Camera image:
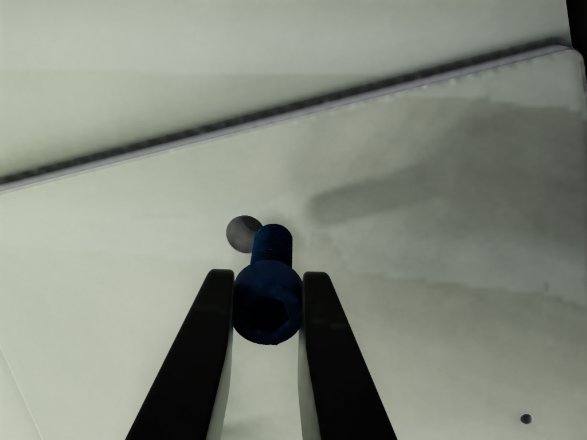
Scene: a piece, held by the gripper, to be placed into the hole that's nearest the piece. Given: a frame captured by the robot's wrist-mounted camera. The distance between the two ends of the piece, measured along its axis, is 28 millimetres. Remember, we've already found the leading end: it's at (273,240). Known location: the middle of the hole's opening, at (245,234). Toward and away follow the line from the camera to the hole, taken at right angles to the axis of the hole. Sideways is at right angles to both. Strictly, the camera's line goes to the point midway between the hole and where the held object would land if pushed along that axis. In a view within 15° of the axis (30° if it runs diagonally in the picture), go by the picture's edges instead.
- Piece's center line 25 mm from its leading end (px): (267,304)
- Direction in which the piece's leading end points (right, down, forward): [0.01, -0.41, 0.91]
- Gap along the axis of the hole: 9.6 mm
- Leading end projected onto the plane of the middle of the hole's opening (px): (281,225)
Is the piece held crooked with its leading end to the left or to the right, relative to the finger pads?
Right
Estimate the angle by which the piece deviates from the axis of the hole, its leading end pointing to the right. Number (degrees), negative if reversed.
-10
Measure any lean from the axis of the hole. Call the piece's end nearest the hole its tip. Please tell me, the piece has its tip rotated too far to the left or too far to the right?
Too far to the left.
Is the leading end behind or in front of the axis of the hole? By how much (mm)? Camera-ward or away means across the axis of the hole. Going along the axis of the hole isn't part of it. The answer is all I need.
In front, 6.6 mm
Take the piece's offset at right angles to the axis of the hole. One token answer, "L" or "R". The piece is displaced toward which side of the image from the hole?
R
